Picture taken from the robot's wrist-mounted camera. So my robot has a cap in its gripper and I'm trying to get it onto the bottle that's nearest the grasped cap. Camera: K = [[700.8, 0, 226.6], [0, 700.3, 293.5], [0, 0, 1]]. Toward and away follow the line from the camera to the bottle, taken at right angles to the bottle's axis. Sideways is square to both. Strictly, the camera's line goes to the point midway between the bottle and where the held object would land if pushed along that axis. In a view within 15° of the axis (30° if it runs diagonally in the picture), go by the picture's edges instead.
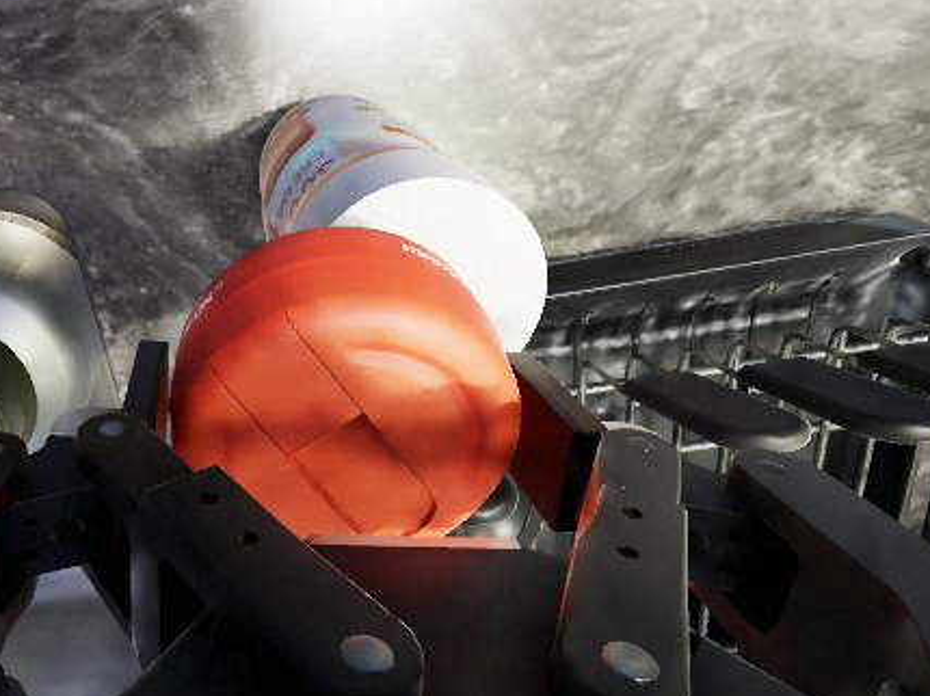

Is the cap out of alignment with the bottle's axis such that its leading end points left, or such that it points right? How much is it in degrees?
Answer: right, 3°

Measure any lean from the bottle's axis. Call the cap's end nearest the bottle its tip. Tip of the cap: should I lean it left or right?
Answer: Left.

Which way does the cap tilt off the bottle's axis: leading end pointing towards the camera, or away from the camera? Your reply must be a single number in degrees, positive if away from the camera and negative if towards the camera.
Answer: -6

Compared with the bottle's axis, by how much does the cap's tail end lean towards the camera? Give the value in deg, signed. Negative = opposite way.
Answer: -6

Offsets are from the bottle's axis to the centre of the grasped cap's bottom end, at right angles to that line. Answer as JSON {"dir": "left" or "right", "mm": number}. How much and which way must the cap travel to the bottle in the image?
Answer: {"dir": "right", "mm": 28}

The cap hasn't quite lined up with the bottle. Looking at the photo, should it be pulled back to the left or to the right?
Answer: It should be pulled back to the right.

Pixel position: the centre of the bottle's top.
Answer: (419, 303)

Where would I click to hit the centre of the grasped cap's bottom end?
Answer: (327, 367)

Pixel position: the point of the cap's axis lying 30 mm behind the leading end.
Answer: (346, 452)

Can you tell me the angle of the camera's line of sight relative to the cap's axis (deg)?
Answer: 36°

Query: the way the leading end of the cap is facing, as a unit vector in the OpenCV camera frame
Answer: [-0.01, -0.49, 0.87]

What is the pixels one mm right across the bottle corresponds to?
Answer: 3.9

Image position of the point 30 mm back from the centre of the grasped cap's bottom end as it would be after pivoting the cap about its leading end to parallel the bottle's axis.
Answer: (348, 439)

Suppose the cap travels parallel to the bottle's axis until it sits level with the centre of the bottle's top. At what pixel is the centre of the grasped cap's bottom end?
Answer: (316, 332)
